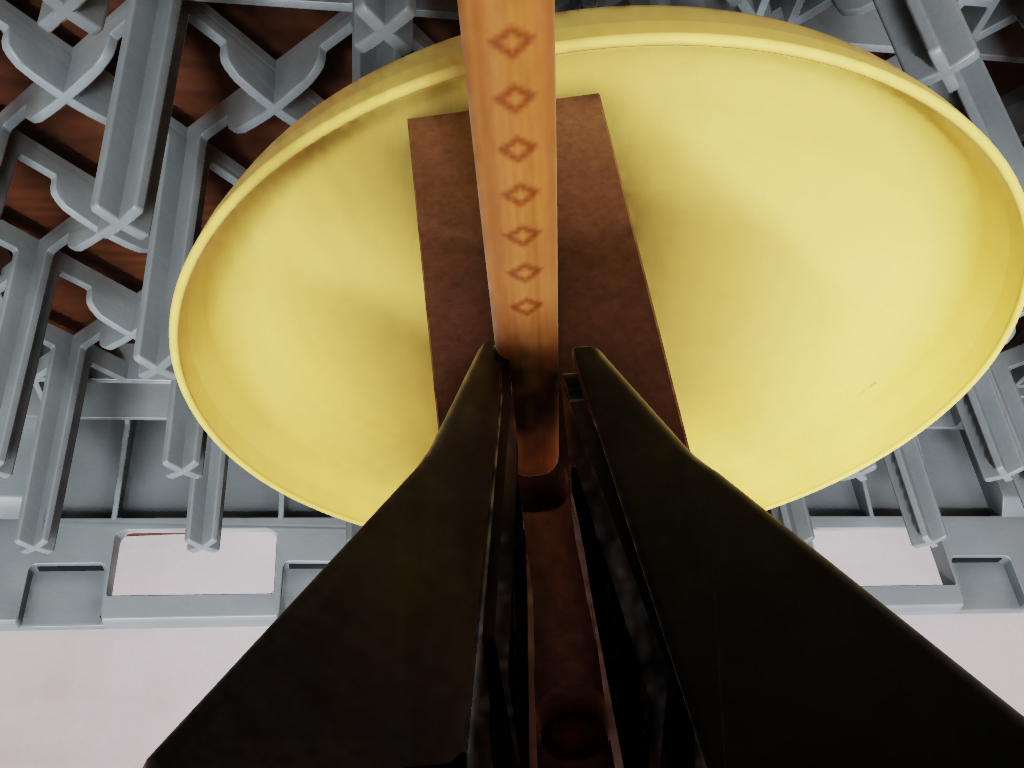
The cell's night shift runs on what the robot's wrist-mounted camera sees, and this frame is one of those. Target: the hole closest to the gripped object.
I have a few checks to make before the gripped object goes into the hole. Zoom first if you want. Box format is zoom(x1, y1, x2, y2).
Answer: zoom(410, 370, 630, 590)
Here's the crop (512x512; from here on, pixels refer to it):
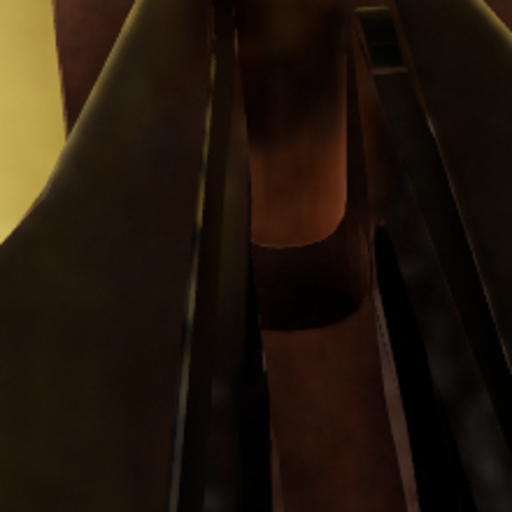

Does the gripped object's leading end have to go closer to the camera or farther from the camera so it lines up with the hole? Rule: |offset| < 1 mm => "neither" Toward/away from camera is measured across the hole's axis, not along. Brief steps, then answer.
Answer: Leading end at (286, 203), hole at (294, 263)
Gap along the axis ≈ 3.1 mm
Pushed straight in, it lands at (289, 227)
Its miss has a component of 35.9 px farther from the camera
Scale that way ≈ 14.49 px/mm
Offset = 35.9 / 14.49 = 2.5 mm
Answer: Closer

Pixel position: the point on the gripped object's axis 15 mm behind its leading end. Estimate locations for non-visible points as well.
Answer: (279, 72)

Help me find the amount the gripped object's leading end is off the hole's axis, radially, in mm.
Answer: 2.5 mm
